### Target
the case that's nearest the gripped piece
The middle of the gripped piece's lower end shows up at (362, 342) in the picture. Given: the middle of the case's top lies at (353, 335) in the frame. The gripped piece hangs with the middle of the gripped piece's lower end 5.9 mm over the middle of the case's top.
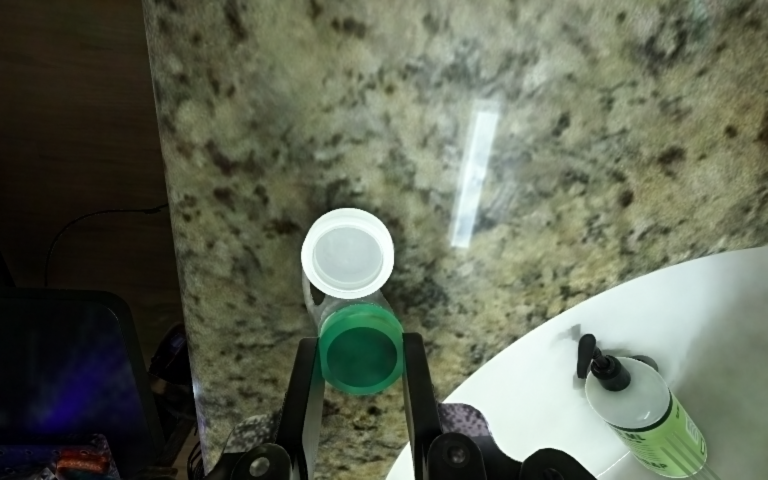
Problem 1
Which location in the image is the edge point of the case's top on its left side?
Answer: (317, 333)
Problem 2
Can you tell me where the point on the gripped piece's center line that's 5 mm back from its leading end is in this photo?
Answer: (362, 350)
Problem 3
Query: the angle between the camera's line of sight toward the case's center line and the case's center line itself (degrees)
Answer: 39.1
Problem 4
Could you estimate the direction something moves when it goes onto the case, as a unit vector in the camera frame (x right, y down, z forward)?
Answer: [-0.04, -0.39, 0.92]
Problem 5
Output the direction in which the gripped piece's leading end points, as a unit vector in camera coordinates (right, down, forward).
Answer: [-0.06, -0.28, 0.96]
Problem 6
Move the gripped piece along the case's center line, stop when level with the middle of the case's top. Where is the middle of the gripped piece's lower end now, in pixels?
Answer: (362, 331)
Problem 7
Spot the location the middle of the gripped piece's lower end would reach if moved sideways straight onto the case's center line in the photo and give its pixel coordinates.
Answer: (352, 345)
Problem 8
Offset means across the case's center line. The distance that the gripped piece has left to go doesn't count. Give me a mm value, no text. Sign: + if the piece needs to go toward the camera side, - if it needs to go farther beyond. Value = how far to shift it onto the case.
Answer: -1.7
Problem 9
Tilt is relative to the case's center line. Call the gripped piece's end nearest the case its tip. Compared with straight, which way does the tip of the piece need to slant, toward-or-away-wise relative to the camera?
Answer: Toward the camera
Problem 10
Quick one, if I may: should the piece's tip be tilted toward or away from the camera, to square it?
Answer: Toward
